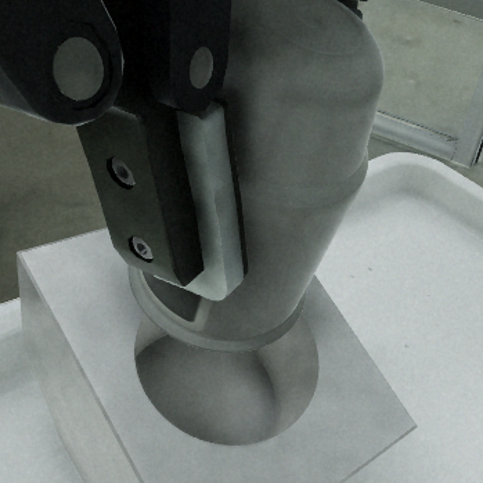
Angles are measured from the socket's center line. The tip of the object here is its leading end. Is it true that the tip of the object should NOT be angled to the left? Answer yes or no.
no
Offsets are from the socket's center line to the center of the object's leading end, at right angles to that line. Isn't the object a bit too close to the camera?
No
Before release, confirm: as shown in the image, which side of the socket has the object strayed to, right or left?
Left
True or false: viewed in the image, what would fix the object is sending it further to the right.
True
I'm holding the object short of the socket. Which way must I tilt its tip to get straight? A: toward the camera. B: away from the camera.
B
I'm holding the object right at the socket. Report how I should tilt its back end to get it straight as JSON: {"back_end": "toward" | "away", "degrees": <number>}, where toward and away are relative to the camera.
{"back_end": "toward", "degrees": 2}
